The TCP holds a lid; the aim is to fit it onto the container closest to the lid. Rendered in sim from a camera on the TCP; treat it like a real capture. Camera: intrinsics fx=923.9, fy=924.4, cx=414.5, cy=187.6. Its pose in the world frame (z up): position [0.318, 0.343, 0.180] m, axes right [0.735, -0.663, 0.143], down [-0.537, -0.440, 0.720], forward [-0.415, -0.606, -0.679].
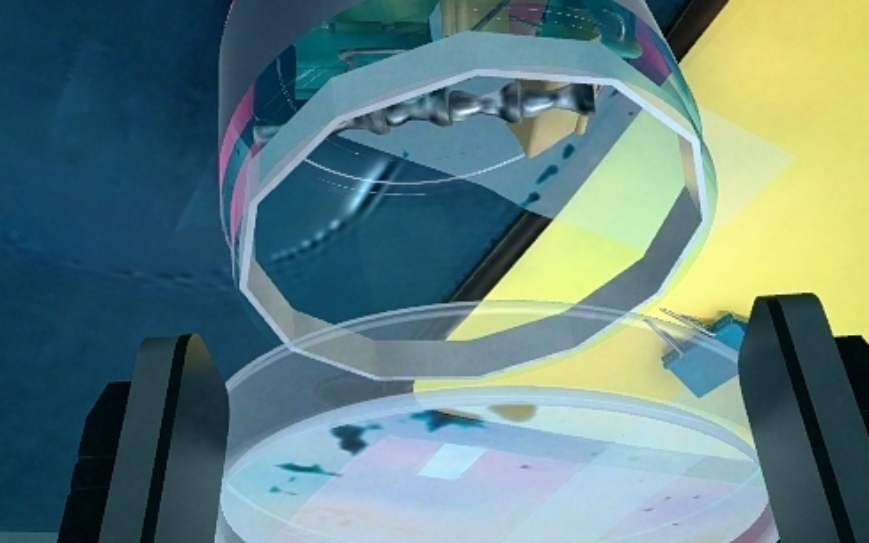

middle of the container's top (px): (479, 252)
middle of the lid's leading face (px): (488, 457)
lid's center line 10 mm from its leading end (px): (491, 511)
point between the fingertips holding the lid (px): (473, 334)
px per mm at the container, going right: 5.0
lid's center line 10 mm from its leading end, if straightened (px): (499, 510)
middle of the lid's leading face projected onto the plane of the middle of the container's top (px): (452, 291)
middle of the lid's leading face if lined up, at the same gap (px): (521, 421)
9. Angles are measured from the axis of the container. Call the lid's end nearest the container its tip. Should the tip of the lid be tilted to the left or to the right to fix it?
The tip should be tilted to the left.
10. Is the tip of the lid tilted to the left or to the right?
The tip is tilted to the right.
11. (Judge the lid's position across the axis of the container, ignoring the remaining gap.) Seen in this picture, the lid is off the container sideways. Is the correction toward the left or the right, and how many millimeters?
Toward the right, 7 mm
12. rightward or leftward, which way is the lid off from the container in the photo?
leftward
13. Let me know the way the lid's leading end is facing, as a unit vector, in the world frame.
[0.14, -0.06, -0.99]
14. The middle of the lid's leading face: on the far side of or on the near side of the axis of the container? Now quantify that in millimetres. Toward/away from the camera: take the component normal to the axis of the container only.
far side, 11 mm
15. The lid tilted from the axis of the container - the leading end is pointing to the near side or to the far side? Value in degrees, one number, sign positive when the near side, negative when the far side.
1
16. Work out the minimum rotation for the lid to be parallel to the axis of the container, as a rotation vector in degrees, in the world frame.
[3, 8, 0]
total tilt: 9 degrees
